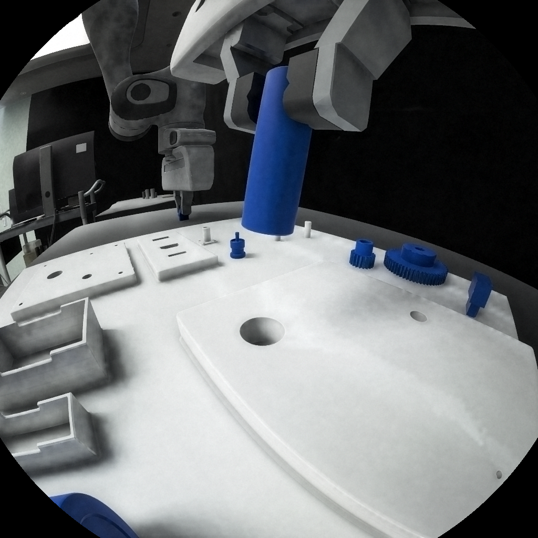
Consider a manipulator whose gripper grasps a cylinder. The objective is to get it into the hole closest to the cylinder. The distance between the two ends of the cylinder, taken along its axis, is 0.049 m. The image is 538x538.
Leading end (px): (267,228)
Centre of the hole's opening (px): (262,330)
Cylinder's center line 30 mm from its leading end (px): (283,132)
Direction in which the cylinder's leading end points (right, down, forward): [-0.16, 0.91, 0.38]
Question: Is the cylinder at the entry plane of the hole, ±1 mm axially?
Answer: No
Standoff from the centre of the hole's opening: 37.7 mm
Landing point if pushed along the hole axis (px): (266,327)
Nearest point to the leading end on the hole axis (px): (262,230)
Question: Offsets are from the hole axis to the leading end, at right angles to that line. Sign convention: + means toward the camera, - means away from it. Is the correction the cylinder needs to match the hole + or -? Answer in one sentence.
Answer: The correction is +.
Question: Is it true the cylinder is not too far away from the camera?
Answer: No
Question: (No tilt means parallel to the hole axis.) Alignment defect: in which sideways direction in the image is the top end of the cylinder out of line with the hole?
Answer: Right
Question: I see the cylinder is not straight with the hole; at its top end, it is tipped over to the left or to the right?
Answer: It is tipped to the right.
